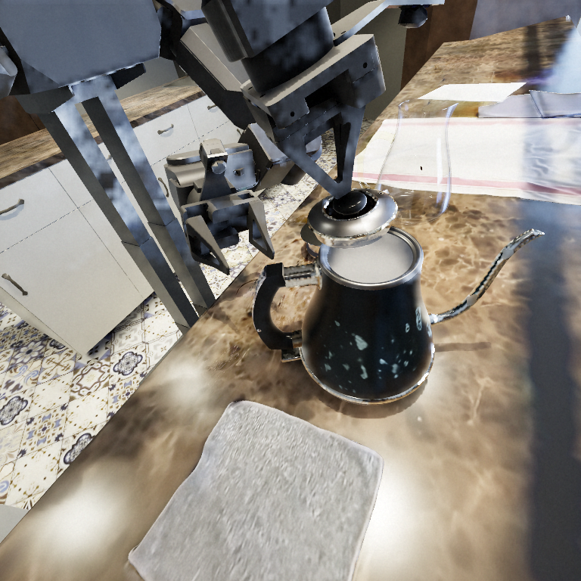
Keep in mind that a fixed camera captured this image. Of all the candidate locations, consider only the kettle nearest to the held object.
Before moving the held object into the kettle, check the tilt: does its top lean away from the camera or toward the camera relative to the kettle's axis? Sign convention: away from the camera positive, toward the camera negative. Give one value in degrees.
-1.3
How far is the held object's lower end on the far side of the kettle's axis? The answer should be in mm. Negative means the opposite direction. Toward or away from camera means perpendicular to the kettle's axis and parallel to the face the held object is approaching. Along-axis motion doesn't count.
+21.2
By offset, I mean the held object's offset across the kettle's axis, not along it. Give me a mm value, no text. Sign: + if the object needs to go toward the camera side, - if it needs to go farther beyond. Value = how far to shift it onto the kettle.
21.2
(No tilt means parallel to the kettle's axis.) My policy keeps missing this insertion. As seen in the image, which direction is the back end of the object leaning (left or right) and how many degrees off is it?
Left, 5.8 degrees
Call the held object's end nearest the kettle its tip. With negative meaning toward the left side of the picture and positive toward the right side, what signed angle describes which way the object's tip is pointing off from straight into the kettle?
+5.8°
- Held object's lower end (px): (352, 225)
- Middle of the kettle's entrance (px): (368, 250)
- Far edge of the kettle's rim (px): (368, 224)
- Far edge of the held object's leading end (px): (353, 205)
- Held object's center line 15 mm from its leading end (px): (350, 211)
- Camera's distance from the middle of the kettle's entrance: 27.6 cm
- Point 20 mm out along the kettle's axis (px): (369, 231)
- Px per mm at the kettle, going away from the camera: 0.7
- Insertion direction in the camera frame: [0.14, 0.70, 0.70]
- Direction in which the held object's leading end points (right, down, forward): [0.24, 0.68, 0.69]
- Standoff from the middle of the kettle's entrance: 12.9 mm
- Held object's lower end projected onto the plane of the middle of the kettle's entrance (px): (351, 236)
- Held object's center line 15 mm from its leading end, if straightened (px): (352, 211)
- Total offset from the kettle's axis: 26.5 mm
